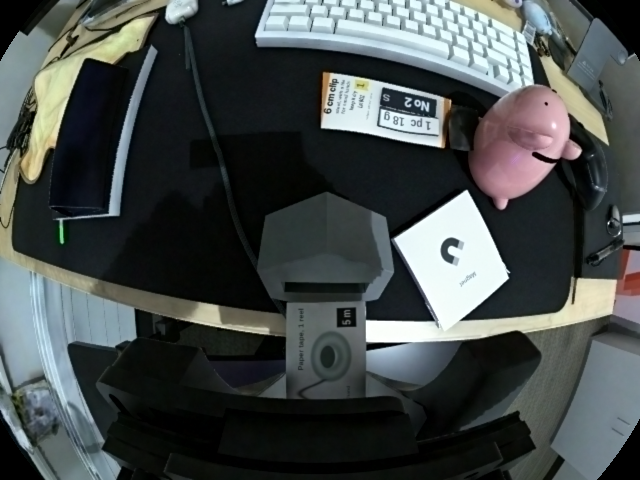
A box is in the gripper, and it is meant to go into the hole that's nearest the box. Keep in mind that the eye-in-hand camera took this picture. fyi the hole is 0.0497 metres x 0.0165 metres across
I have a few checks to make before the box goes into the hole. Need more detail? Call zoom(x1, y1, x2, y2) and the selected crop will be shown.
zoom(230, 230, 440, 440)
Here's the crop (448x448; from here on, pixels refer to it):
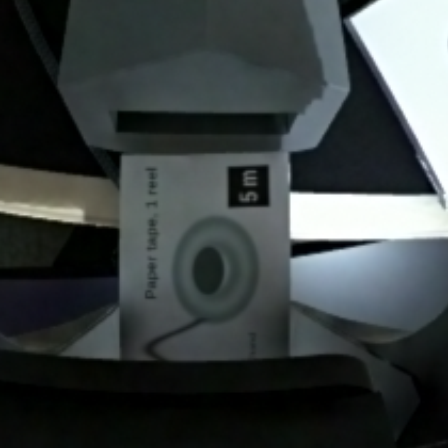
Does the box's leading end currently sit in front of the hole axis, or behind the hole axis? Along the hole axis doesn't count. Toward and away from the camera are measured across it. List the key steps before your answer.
Leading end at (204, 155), hole at (202, 123)
Gap along the axis ≈ 2.8 mm
Pushed straight in, it lands at (204, 146)
Its miss has a component of 22.8 px away from the viewer
Scale that way ≈ 1.22 px/mm
Offset = 22.8 / 1.22 = 18.7 mm
So: behind
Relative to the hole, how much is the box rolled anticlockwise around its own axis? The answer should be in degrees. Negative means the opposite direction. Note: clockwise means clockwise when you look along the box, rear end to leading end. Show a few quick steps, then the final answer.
Across its leading end, its midline runs from (123, 155) to (285, 153)
Matched to the hole, that would run from (123, 155) to (284, 153)
So it's rolled about 2° anticlockwise
So: 2
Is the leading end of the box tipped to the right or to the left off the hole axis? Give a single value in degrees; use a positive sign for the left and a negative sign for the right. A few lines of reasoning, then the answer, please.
Leading end at (204, 155)
50 mm back along its center line: (205, 319)
If it were straight, that would be at (202, 323)
The difference has a component of 2.8 px to the right
At about 3.54 px/mm, that's 2.8 / 3.54 = 0.8 mm
Its rear end leans asin(0.8 / 50) = 1° that way, so its leading end points to the left
So: 1
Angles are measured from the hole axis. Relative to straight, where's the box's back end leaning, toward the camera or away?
It's leaning away from the camera.
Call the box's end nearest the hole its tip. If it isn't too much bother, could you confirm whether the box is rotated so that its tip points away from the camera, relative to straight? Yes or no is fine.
No
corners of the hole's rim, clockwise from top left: (107, 109), (298, 112), (288, 134), (115, 132)
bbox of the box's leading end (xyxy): [119, 150, 288, 157]
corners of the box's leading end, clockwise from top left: (119, 152), (288, 150), (281, 156), (127, 157)
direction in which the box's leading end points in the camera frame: [0.00, -0.94, 0.34]
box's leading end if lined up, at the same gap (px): (202, 133)
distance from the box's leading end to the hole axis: 18.8 mm
